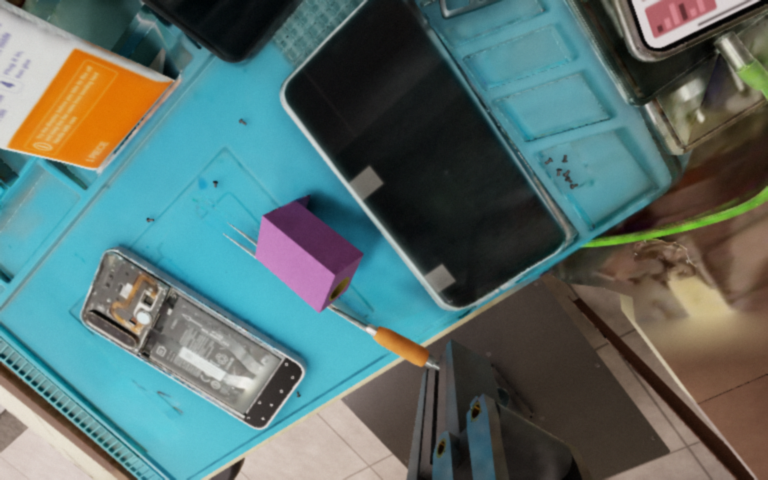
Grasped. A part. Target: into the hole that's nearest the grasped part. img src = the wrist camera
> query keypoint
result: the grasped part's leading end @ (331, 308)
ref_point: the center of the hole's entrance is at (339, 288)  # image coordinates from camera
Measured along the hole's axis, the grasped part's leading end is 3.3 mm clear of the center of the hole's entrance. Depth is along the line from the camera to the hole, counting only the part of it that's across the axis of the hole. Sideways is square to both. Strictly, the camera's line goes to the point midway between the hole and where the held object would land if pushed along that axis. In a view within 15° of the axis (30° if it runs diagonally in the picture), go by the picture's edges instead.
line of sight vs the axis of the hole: 76°
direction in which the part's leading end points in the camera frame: [-0.87, -0.49, -0.04]
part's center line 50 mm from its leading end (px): (419, 355)
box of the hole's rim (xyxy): [330, 278, 347, 299]
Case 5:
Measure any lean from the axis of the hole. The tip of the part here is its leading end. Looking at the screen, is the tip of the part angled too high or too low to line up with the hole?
Too low
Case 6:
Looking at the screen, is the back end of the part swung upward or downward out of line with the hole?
upward
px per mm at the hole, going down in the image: 2.0
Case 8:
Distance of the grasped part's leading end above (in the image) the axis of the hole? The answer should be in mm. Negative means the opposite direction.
-9.5
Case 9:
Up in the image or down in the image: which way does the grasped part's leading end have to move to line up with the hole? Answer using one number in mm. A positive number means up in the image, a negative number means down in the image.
9.5
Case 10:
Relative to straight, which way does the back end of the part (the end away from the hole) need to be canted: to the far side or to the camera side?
Camera side
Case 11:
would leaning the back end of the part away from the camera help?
no
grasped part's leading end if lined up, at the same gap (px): (344, 292)
